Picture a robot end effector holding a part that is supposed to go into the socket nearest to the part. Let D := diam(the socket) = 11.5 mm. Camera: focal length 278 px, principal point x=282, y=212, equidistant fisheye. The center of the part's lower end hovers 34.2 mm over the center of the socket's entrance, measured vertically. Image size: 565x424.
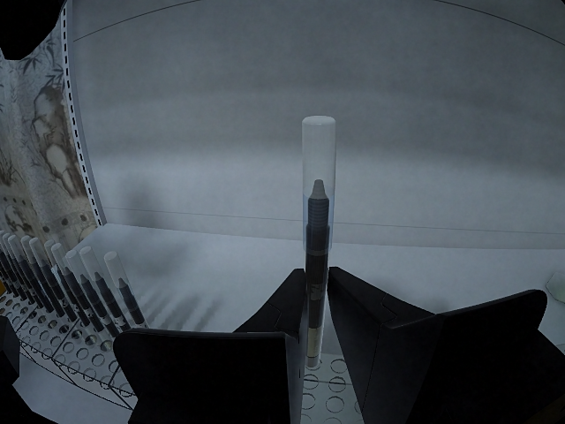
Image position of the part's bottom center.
x=311, y=361
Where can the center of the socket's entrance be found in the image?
x=309, y=381
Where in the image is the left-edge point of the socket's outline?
x=301, y=380
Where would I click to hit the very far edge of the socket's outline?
x=310, y=374
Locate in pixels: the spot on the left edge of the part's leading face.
x=302, y=360
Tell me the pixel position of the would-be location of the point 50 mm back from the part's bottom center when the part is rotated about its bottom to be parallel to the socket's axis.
x=315, y=304
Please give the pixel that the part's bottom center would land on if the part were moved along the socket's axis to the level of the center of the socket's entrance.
x=309, y=386
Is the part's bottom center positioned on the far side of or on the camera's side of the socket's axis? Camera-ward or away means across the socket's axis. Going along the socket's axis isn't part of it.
Camera's side
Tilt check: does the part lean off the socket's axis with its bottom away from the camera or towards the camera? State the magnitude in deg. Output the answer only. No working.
Away, 4 degrees
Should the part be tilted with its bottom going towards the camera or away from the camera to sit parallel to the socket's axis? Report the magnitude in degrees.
Towards, 4 degrees
